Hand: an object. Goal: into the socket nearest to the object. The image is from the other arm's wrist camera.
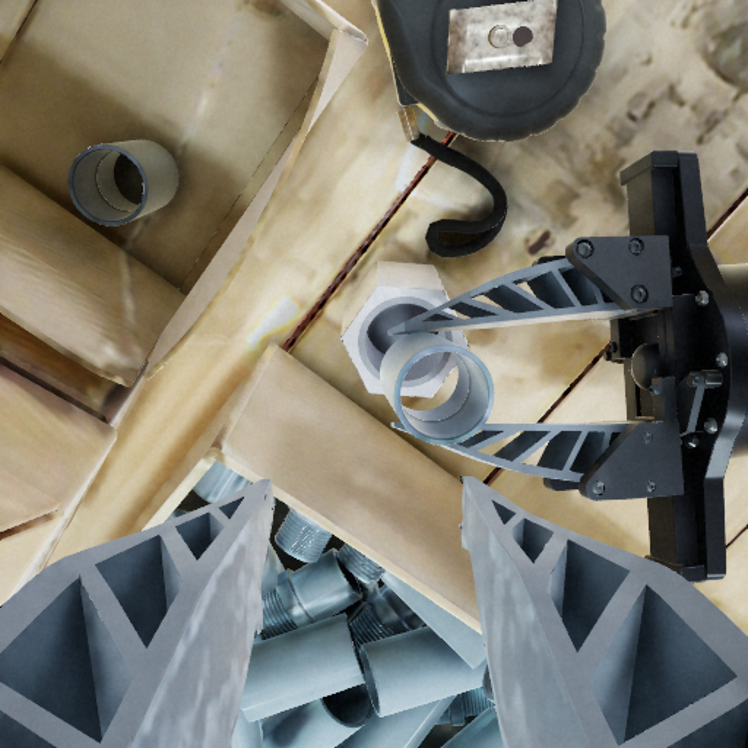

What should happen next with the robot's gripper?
Swing the object's tail end 6 degrees to the left and 10 degrees away from the viewer, pivoting on its leading end. Move the object 4.0 mm to the left and 1.8 mm toward the viewer. Then slide it straight in.
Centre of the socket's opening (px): (405, 342)
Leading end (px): (421, 374)
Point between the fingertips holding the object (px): (390, 378)
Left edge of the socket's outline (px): (365, 349)
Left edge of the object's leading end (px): (380, 381)
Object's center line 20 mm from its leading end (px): (430, 382)
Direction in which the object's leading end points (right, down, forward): [-0.07, -0.12, 0.99]
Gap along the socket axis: 35.0 mm
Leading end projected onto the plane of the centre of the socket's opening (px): (416, 345)
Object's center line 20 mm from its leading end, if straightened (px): (425, 394)
